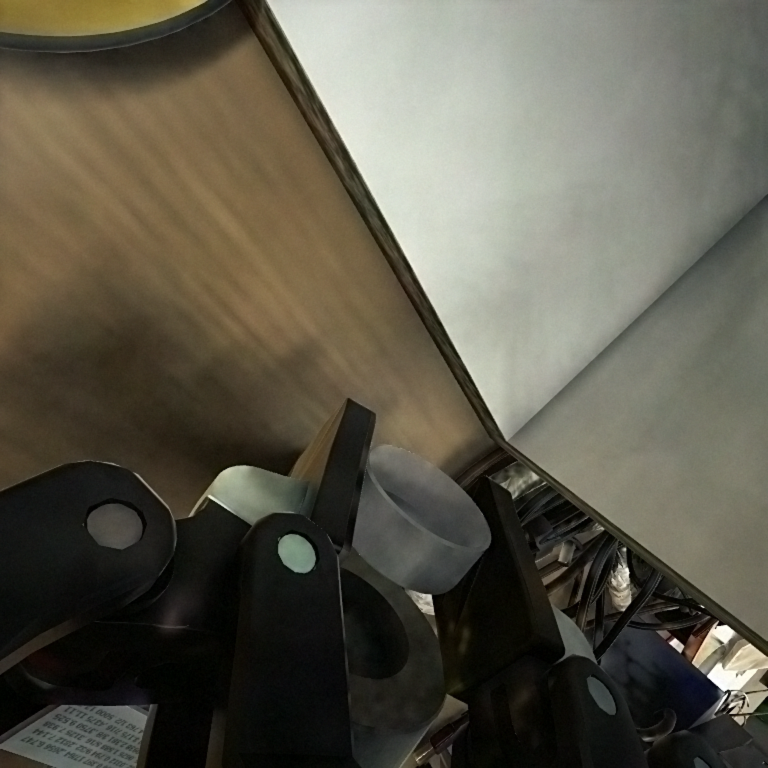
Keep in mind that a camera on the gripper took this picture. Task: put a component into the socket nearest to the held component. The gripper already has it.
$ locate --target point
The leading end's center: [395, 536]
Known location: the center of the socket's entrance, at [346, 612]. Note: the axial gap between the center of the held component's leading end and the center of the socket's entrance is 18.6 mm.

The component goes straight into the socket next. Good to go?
Not yet. Tilt the component's rear end 4 deg left and 6 deg away from the camera, pivoting on its leading end. Then slide it straight in.
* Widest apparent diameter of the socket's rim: 151 px
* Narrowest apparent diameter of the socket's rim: 87 px
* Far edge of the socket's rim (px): [366, 581]
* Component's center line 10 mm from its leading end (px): [424, 498]
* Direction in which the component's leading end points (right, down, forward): [-0.54, 0.80, 0.27]
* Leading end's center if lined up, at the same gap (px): [395, 537]
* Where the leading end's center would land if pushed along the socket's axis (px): [346, 612]
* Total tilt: 7 deg
